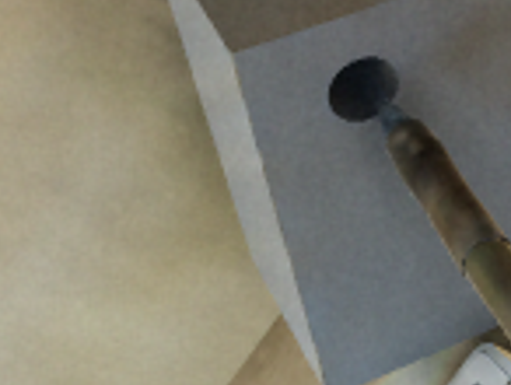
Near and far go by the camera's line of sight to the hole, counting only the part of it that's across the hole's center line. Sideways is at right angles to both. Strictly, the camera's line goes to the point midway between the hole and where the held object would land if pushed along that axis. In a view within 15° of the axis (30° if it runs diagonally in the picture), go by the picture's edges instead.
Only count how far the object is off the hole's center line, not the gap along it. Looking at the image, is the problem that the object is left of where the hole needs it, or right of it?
It's right of it.
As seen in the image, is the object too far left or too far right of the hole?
Too far right
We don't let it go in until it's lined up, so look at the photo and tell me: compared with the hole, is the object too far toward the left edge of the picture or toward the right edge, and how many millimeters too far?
Toward the right edge, 1.6 mm
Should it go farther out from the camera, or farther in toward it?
Farther in toward the camera, 4.1 mm.
